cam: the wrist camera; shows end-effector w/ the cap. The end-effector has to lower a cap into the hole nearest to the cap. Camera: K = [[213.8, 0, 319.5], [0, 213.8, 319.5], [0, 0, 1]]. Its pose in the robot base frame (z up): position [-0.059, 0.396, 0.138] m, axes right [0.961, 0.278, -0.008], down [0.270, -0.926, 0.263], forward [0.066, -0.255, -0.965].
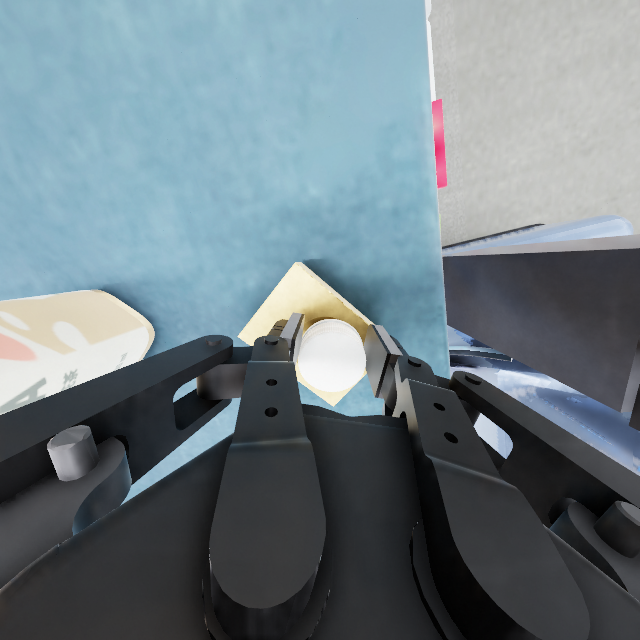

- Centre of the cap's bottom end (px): [331, 348]
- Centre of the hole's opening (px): [325, 348]
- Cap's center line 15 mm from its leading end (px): [331, 360]
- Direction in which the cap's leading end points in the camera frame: [0.02, -0.29, 0.96]
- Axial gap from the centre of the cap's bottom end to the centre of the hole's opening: 3.4 mm
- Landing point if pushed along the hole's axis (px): [330, 346]

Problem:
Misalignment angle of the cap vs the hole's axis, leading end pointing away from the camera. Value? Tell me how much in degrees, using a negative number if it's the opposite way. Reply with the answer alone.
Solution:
-2

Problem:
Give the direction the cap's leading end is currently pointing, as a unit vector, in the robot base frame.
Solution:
[0.01, 0.03, -1.00]

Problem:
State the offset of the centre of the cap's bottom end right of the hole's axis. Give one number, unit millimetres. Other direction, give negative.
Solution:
+3.4

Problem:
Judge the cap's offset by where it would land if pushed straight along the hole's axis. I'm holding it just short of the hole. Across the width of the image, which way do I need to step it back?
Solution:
To the left.

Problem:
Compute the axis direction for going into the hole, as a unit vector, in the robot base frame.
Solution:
[0.00, 0.00, -1.00]

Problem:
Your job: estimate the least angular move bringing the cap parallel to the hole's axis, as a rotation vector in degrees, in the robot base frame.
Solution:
[-2, 0, 0]

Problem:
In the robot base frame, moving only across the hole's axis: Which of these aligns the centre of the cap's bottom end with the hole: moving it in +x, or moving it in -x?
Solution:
-x

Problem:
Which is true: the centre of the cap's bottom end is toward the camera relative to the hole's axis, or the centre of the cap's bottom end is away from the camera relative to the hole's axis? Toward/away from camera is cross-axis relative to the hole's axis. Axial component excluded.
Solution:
Toward

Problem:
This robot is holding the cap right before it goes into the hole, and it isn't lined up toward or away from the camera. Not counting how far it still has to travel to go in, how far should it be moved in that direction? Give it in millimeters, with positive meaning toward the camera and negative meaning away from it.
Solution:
-1.2 mm
